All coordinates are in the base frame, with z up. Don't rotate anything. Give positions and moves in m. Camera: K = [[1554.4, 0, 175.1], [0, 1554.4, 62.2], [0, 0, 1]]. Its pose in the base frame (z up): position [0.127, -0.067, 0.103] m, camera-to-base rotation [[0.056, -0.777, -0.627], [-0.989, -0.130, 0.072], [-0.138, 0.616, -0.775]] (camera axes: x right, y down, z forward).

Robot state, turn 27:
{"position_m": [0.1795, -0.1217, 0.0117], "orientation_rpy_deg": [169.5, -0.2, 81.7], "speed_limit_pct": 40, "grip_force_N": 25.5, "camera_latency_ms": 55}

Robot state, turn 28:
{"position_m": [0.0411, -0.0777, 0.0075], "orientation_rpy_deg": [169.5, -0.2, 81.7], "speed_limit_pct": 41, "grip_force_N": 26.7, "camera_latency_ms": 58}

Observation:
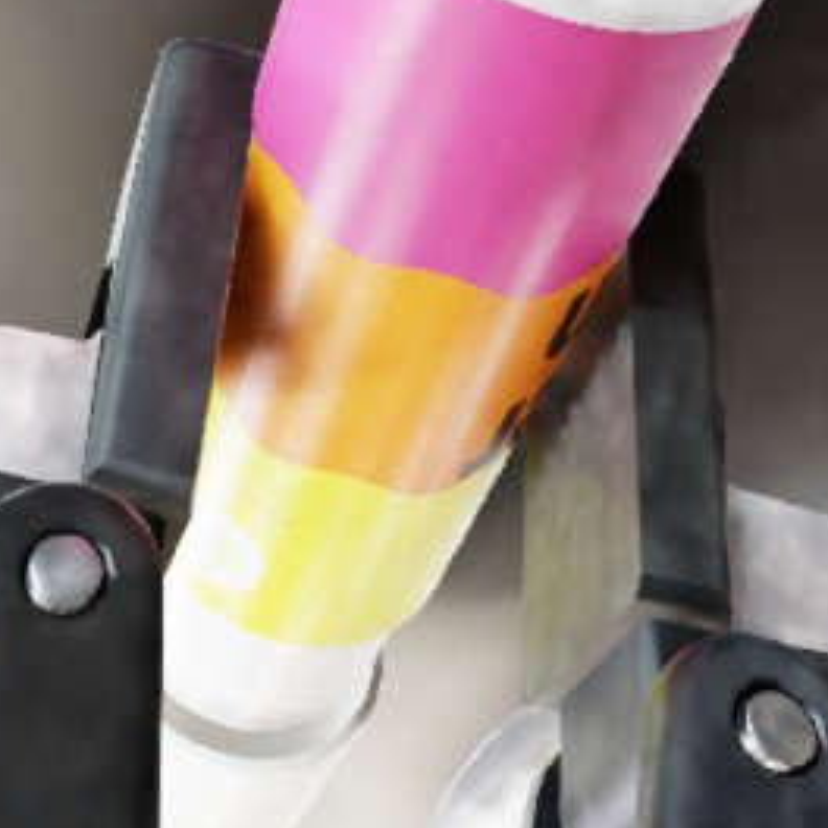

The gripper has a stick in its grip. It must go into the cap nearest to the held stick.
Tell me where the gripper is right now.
[0.0411, -0.0777, 0.0075]

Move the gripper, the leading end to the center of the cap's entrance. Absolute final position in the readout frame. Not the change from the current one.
[0.0405, -0.0776, 0.0075]

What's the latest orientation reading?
[169.5, -0.2, 81.7]
